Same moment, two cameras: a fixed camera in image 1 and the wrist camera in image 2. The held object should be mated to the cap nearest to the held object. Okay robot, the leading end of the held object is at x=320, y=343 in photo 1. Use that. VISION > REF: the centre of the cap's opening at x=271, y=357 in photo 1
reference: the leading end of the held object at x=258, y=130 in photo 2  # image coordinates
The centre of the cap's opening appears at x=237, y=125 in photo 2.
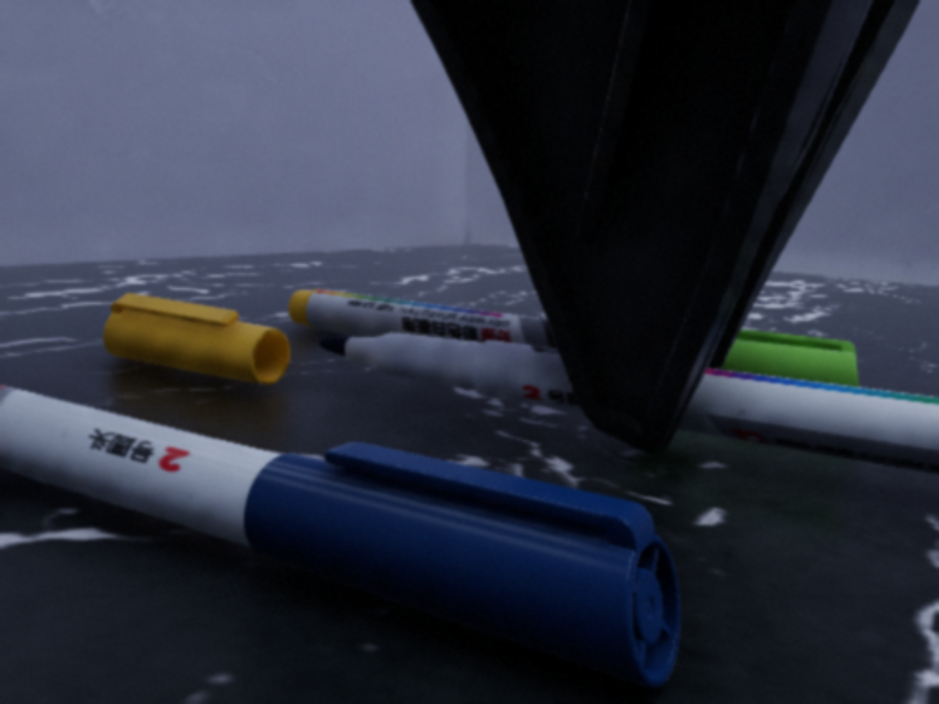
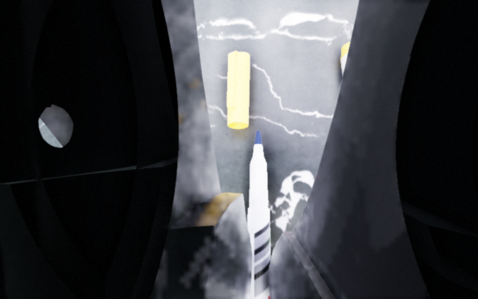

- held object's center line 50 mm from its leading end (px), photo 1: x=553, y=377
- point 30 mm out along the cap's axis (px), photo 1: x=403, y=382
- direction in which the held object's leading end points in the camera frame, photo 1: [-0.87, -0.12, 0.48]
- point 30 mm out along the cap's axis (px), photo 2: x=236, y=185
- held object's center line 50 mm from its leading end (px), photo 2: x=258, y=239
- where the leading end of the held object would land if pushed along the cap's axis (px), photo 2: x=258, y=124
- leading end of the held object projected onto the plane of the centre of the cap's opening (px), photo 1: x=307, y=340
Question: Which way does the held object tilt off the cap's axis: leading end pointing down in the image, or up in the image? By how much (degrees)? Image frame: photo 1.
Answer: down, 1 deg
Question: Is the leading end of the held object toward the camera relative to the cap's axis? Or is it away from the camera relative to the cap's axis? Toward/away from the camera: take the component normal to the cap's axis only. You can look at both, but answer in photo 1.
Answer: away
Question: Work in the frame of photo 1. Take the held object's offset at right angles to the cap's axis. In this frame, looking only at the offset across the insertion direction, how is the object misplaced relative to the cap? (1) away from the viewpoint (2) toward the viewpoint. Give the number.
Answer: 1
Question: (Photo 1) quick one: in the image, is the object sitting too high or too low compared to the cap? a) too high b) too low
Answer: a
